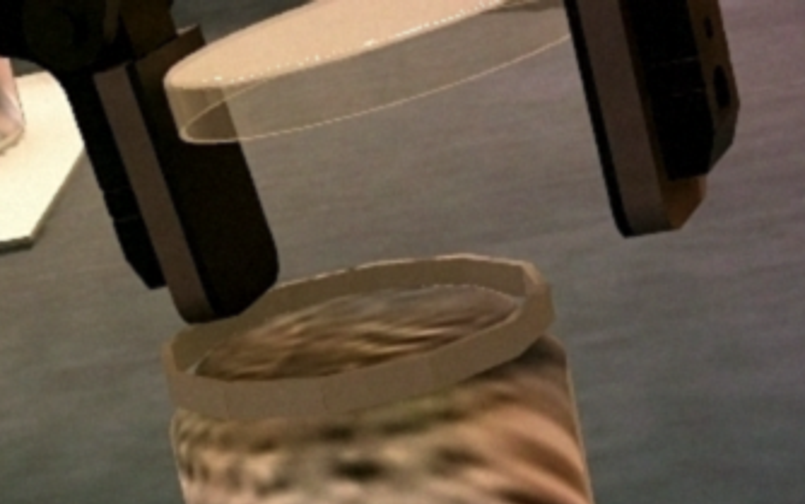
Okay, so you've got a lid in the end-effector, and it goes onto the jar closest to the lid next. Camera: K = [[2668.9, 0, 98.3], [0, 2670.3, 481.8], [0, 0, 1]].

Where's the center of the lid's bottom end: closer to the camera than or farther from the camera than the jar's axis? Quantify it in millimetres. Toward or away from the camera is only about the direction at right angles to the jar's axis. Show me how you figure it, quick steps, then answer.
Leading end at (391,67), jar at (350,317)
Gap along the axis ≈ 29.4 mm
Pushed straight on, it lands at (433,279)
Its miss has a component of 20.9 px farther from the camera
Scale that way ≈ 1.97 px/mm
Offset = 20.9 / 1.97 = 10.6 mm
So: Farther, 10.6 mm

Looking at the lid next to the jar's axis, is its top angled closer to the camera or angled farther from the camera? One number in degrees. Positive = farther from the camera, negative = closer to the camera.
+2

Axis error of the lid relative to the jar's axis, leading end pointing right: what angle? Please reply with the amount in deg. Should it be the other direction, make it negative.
+5
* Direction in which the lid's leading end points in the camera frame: [0.31, 0.92, 0.26]
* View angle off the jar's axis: 75°
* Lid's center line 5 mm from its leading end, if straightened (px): (384,29)
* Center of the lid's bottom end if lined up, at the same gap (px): (306,101)
